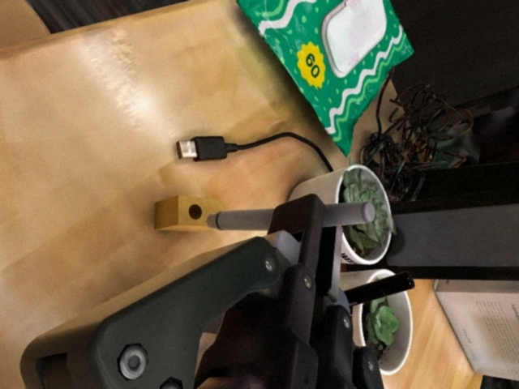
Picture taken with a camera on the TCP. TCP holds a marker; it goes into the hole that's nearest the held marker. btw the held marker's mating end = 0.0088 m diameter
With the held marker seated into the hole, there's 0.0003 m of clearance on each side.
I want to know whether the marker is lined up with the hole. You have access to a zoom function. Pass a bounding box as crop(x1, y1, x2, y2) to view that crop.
crop(150, 170, 250, 270)
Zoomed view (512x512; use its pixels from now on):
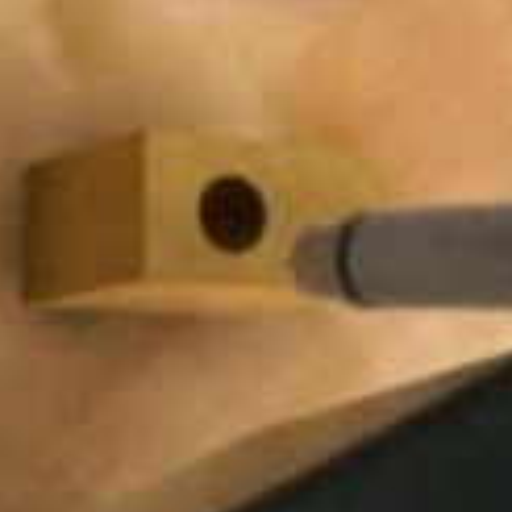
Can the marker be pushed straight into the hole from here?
Not yet. Tilt the marker's rear end 5.0 deg toward the top of the picture, pivoting on its leading end. Move the marker 6.8 mm toward the top of the picture and 4.4 mm further from the camera. Then slide it straight in.
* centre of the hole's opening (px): x=232, y=214
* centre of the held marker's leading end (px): x=282, y=264
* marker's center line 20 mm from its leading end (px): x=396, y=258
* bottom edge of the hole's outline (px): x=241, y=253
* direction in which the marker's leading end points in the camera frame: [-0.69, 0.08, 0.71]
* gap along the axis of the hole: 13.9 mm
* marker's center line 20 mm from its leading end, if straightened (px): x=392, y=242
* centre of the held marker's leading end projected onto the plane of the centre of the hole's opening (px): x=214, y=278
